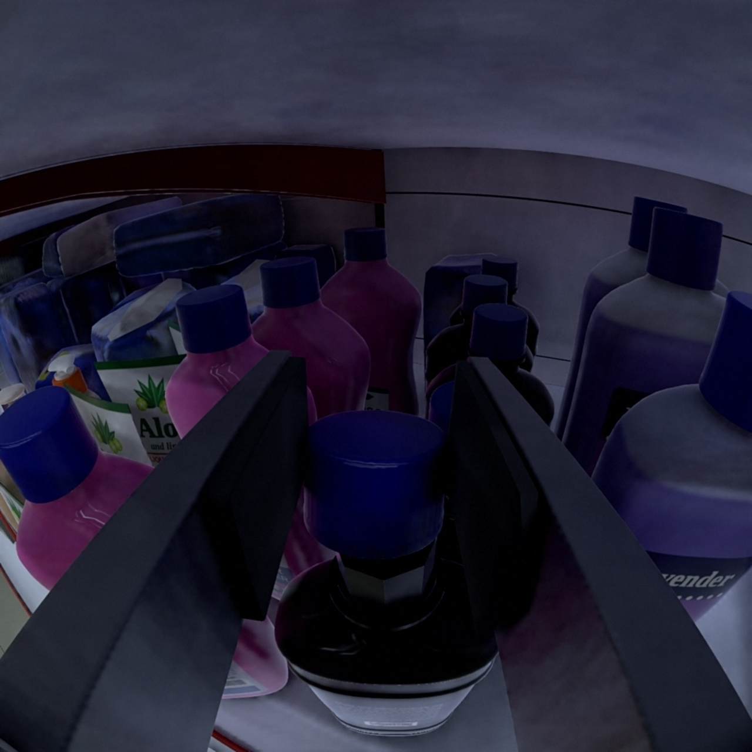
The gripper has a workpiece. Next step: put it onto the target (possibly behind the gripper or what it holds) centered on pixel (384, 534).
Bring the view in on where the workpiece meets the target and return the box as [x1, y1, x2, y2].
[270, 400, 520, 650]
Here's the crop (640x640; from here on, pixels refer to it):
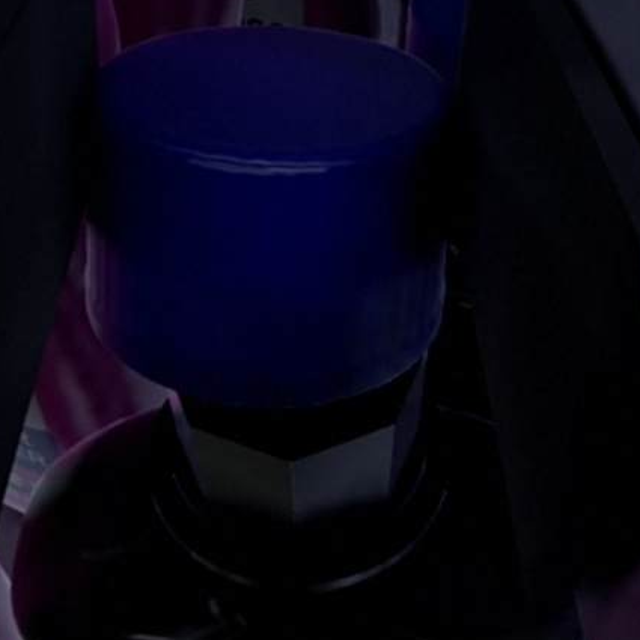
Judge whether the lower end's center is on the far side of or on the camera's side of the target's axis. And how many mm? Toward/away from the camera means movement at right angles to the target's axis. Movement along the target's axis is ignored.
Camera's side, 0.3 mm
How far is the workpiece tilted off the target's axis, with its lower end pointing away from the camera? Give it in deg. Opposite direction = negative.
-16
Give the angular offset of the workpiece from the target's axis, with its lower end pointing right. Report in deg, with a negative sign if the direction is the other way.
-5
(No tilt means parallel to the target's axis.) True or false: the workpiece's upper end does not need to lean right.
true
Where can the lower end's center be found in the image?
(264, 296)
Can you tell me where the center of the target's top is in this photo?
(293, 345)
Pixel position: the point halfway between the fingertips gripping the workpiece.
(274, 31)
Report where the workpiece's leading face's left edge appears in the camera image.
(88, 290)
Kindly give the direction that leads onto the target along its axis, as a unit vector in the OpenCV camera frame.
[0.04, 0.87, 0.49]
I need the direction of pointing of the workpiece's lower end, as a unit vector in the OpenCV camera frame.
[-0.03, 0.97, 0.23]
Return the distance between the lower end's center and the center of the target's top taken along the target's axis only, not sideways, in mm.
7.4 mm
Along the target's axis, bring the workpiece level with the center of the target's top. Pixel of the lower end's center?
(268, 350)
